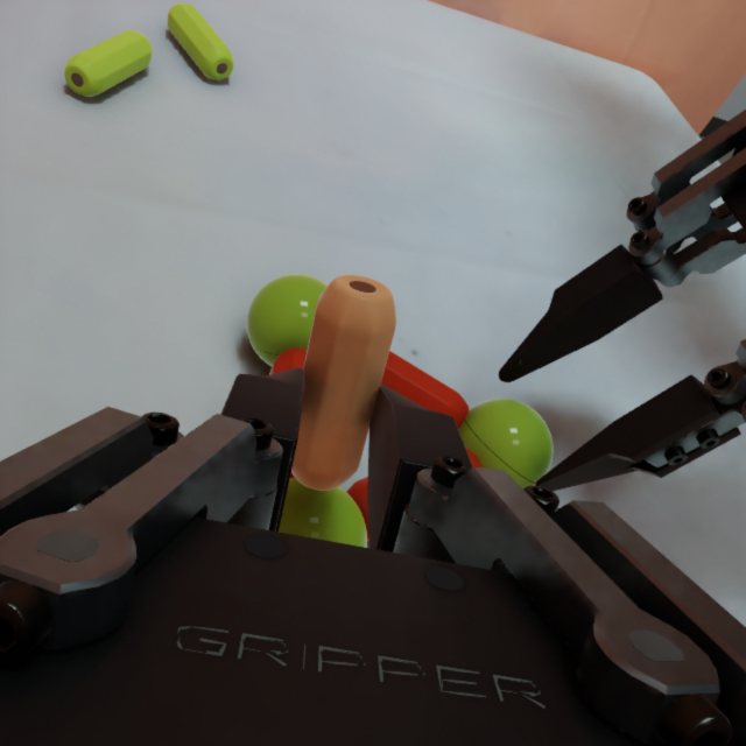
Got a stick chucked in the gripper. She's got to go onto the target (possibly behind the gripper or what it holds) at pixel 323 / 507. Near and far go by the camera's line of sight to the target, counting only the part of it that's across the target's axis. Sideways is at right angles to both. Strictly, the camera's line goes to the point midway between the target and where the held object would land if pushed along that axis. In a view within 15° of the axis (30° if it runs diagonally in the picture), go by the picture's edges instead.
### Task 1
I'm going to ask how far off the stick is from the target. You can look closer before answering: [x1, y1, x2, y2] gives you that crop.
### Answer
[120, 270, 470, 620]
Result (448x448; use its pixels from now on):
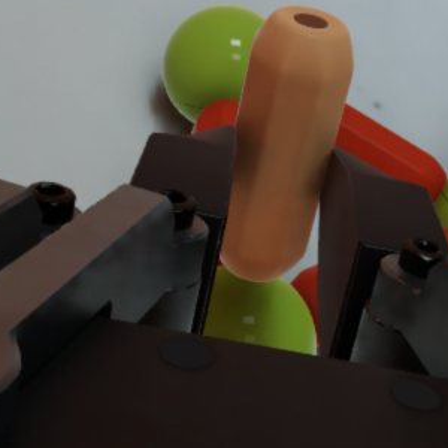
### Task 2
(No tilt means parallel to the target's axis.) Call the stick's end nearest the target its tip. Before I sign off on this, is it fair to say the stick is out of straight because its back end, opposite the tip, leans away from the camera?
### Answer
Yes
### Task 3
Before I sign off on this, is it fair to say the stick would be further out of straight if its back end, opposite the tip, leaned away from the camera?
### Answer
Yes
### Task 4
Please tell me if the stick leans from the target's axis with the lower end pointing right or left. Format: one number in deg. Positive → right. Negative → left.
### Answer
13
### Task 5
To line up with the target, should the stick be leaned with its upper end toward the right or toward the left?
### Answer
Its upper end should be leaned toward the right.
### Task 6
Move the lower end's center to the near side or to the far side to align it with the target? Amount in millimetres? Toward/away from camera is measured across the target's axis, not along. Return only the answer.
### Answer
far side, 2 mm
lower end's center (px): (254, 262)
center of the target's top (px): (260, 304)
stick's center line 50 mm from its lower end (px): (310, 23)
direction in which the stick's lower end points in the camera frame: [-0.22, 0.87, 0.44]
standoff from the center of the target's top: 14 mm
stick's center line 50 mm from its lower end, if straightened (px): (350, 89)
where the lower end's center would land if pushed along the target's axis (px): (233, 299)
